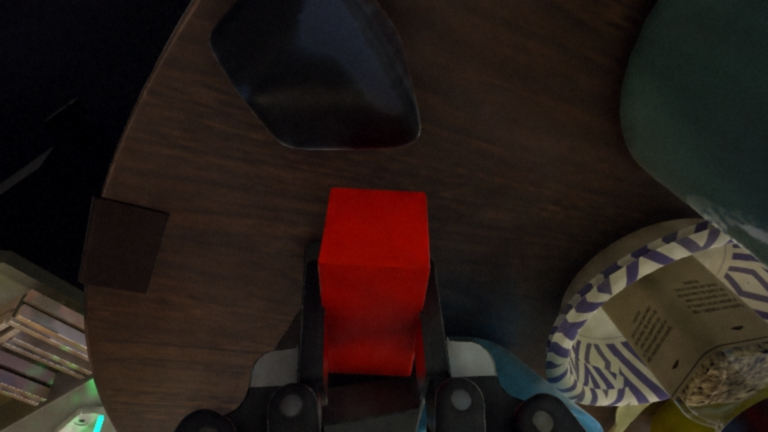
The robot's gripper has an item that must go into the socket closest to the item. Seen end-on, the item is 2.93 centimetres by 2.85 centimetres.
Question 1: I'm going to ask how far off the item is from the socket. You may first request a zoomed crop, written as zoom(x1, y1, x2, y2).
zoom(170, 92, 510, 432)
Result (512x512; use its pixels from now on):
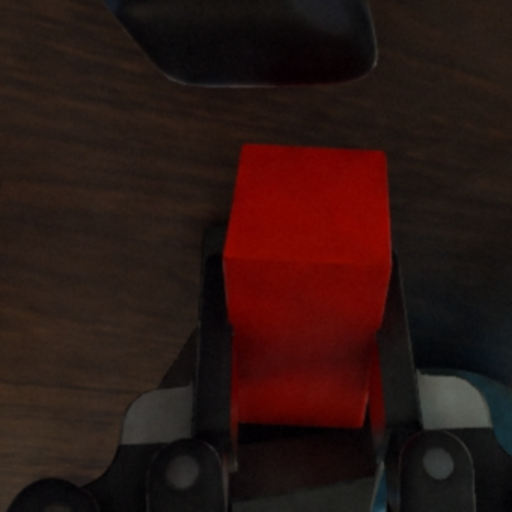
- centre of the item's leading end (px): [303, 369]
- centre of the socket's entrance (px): [283, 381]
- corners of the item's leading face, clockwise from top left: [250, 315], [361, 321], [362, 430], [236, 424]
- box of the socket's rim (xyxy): [218, 326, 356, 446]
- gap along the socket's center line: 5.0 mm
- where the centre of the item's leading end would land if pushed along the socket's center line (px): [302, 382]
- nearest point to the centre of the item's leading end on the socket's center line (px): [284, 368]

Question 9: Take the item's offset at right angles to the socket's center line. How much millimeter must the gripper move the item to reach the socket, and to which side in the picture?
4.5 mm to the left

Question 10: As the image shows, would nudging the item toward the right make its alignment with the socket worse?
Yes

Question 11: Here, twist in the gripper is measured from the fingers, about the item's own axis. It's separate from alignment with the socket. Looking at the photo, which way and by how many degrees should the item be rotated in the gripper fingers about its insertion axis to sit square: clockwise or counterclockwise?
counterclockwise, 5.3°

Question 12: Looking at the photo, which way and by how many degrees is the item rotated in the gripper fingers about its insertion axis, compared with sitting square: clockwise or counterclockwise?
clockwise, 5.3°

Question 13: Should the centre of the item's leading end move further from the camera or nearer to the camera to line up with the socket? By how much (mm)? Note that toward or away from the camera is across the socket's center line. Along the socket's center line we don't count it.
0.0 mm

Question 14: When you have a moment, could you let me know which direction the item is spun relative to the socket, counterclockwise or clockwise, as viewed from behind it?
Clockwise

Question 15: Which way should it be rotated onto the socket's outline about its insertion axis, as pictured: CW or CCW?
CCW

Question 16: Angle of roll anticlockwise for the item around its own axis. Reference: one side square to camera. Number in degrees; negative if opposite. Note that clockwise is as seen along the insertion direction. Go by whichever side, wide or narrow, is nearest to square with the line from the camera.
-0.5

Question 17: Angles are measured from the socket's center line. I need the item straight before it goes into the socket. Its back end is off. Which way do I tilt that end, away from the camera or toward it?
Away from the camera.

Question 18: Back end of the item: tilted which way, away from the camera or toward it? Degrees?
Toward the camera, 6.2°
